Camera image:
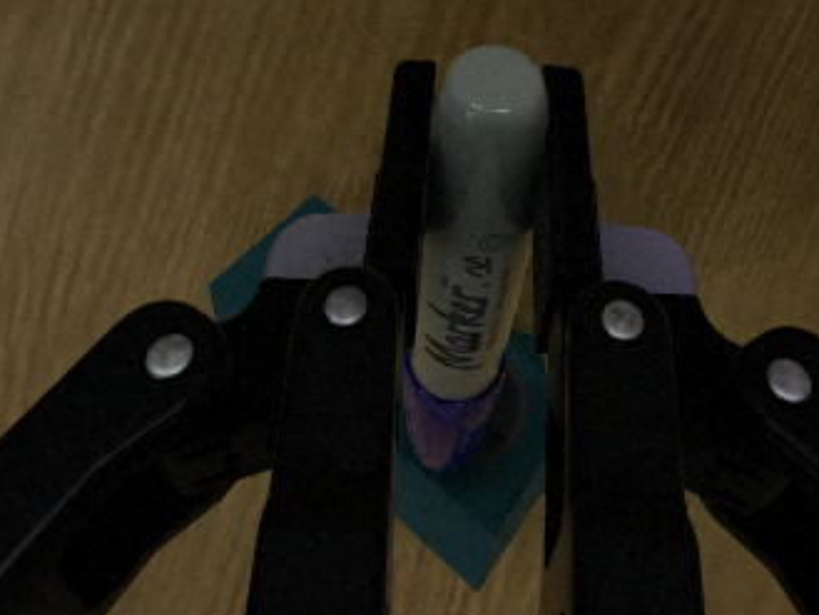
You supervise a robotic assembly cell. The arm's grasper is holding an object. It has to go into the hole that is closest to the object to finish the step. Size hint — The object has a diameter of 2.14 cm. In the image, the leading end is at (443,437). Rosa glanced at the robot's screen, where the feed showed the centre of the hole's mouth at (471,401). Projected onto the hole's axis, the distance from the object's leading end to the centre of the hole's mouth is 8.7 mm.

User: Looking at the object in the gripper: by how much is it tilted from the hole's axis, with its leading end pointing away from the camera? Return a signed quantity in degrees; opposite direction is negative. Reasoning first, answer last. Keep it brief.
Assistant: Leading end at (443,437)
50 mm back along its center line: (457,340)
If it were straight, that would be at (459,332)
The difference has a component of 7.7 px nearer to the camera
At about 4.75 px/mm, that's 7.7 / 4.75 = 1.6 mm
Its tail end leans asin(1.6 / 50) = 2° that way, so its leading end points further from the camera
Answer: 2
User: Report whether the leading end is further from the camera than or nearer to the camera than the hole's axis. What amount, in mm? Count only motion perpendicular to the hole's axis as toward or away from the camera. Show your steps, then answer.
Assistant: Leading end at (443,437), hole at (471,401)
Gap along the axis ≈ 8.7 mm
Pushed straight in, it lands at (441,452)
Its miss has a component of 55.9 px nearer to the camera
Scale that way ≈ 4.13 px/mm
Offset = 55.9 / 4.13 = 13.5 mm
Answer: 13.5 mm nearer
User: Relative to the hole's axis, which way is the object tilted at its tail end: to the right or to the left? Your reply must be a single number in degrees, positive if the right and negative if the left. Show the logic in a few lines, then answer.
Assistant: Leading end at (443,437)
50 mm back along its center line: (457,340)
If it were straight, that would be at (459,332)
The difference has a component of 0.4 px to the left
At about 4.93 px/mm, that's 0.4 / 4.93 = 0.1 mm
Its tail end leans asin(0.1 / 50) = 0° that way
Answer: 0
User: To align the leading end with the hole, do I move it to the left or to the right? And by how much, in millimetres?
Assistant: 5.4 mm right
